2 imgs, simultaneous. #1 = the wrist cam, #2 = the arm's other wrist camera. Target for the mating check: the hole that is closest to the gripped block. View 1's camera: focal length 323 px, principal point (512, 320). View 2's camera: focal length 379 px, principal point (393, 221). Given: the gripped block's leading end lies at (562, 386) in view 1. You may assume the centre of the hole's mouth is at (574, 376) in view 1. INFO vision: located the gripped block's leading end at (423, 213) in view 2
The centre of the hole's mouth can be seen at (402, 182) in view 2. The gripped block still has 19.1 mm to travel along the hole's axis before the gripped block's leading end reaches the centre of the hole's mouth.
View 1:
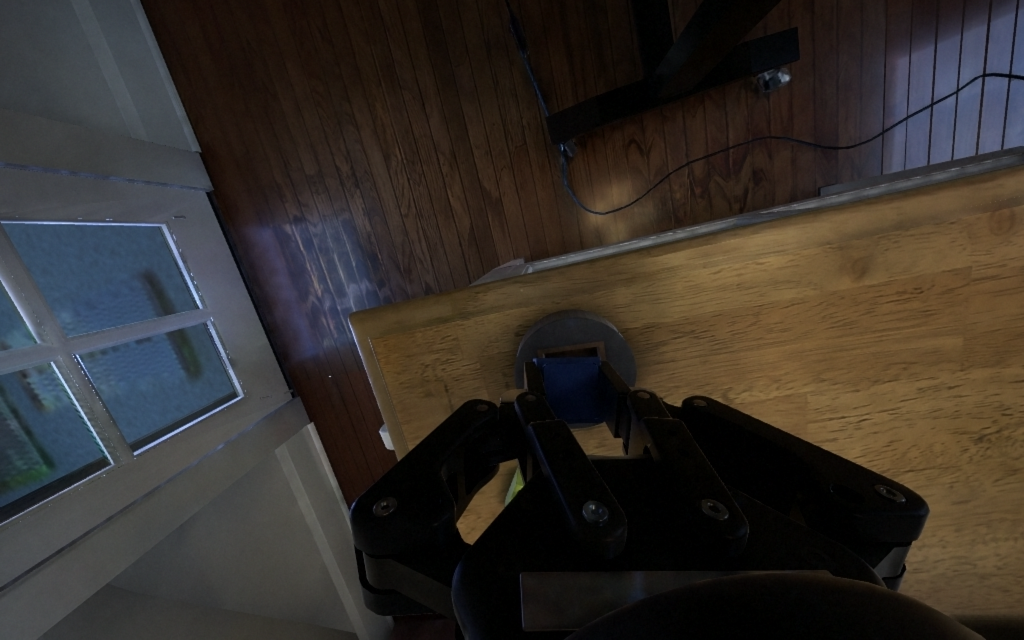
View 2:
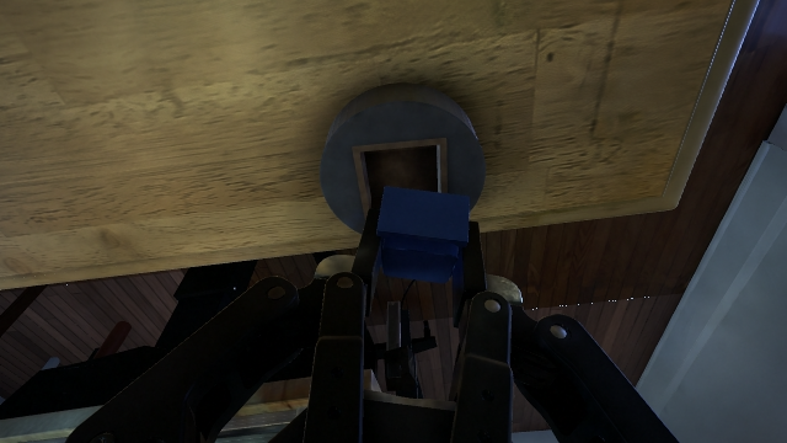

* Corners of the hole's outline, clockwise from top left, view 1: (542, 353), (599, 346), (605, 397), (550, 403)
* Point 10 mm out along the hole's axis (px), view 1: (575, 383)
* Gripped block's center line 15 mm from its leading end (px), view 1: (568, 389)
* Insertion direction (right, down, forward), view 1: [0.10, -0.25, 0.96]
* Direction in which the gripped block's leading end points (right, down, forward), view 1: [-0.02, 0.12, 0.99]
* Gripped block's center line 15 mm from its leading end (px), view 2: (419, 246)
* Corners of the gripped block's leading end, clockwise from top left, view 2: (384, 185), (470, 195), (455, 236), (384, 227)
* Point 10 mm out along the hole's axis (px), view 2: (403, 195)
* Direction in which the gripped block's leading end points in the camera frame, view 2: [0.13, -0.86, 0.50]
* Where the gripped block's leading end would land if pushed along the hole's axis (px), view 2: (420, 187)
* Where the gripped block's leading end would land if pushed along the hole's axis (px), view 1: (561, 372)

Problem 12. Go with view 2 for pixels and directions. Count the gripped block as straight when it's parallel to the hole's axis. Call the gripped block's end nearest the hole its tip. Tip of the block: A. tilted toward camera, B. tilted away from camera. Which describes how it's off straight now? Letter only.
A

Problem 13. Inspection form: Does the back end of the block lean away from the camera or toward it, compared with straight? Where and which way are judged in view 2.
The back end leans 20° away from the camera.

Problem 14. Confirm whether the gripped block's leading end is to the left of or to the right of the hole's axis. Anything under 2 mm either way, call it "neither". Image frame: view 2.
Right

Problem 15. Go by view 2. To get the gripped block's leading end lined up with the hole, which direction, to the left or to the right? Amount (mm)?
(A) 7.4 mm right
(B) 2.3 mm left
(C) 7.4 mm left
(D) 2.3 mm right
C

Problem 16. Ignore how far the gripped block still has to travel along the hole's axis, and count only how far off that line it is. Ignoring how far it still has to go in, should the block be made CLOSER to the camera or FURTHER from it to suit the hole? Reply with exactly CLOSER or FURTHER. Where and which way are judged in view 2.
CLOSER

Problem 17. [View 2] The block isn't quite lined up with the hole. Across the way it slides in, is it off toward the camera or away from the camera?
away

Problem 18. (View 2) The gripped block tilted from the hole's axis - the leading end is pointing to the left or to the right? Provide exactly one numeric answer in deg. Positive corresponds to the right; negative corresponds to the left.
11

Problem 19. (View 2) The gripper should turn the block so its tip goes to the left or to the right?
So the tip goes to the left.

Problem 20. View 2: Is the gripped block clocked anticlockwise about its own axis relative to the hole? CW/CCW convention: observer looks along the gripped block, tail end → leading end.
No

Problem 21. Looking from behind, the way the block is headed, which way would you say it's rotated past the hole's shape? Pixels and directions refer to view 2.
Clockwise.

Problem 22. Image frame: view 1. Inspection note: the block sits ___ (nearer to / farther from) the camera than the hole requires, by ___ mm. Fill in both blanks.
Nearer to, 3.4 mm
